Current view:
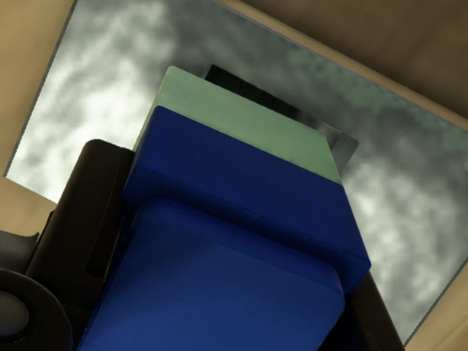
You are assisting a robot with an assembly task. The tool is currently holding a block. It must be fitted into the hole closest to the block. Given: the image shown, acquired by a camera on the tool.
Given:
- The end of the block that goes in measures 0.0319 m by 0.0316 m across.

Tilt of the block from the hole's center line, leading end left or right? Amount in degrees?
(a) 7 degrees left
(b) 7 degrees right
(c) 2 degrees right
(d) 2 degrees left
a
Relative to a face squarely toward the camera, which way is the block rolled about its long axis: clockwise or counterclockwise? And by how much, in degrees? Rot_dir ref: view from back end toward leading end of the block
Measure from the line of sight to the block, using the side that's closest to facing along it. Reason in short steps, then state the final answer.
Across its leading end, its midline runs from [136, 139] to [287, 201]
Square to the camera, that would run from [130, 168] to [296, 173]
So it's rolled about 23° clockwise
Final answer: clockwise, 23 degrees
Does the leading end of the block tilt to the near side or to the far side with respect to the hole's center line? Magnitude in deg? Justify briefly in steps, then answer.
If it were straight, the block would be seen about 20° from end-on
It's seen about 26° from end-on
Its back end leans 26 - 20 = 6° to the far side, so its leading end points to the near side
Final answer: near side, 6 degrees
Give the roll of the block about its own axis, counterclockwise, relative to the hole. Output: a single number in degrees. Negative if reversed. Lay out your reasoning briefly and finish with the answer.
Across its leading end, its midline runs from [136, 139] to [287, 201]
Matched to the hole, that would run from [137, 137] to [286, 203]
So it's rolled about 2° counterclockwise
Final answer: 2
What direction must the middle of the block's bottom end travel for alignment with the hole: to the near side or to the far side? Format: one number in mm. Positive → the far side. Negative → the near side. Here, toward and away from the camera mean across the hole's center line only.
1.2
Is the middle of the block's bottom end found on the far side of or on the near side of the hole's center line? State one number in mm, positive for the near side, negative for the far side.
1.2
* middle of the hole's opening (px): [246, 173]
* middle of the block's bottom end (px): [213, 171]
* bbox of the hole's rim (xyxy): [139, 62, 361, 274]
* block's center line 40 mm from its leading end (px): [208, 308]
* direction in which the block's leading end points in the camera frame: [0.02, -0.40, 0.91]
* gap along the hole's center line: 7.1 mm
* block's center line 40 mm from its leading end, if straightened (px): [176, 274]
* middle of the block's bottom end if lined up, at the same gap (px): [243, 185]
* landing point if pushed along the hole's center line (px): [217, 159]
